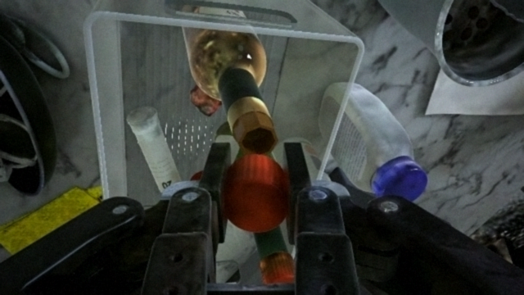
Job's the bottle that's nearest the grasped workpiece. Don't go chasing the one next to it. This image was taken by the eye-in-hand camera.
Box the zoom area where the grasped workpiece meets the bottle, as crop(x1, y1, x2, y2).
crop(140, 80, 310, 250)
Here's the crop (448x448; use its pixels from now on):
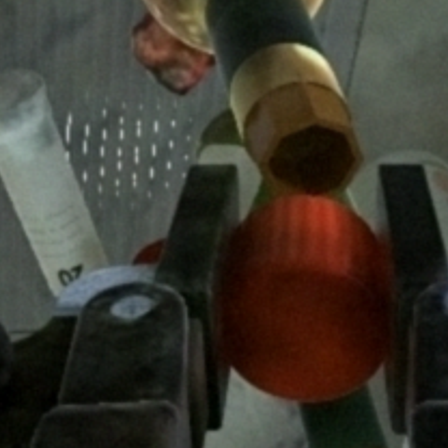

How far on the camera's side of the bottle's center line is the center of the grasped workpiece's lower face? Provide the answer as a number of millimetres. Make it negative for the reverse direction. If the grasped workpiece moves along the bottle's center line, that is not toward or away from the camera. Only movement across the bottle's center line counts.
4.4

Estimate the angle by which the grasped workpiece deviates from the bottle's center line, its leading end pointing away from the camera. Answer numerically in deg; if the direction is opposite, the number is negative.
13.0

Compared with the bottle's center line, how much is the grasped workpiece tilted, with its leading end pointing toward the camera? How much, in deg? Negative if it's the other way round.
-13.0
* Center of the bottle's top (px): (311, 163)
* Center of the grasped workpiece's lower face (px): (305, 261)
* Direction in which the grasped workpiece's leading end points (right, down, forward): [-0.02, -0.45, 0.89]
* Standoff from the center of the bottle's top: 27.5 mm
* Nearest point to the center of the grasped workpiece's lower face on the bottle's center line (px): (350, 268)
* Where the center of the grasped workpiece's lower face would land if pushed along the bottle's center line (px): (271, 155)
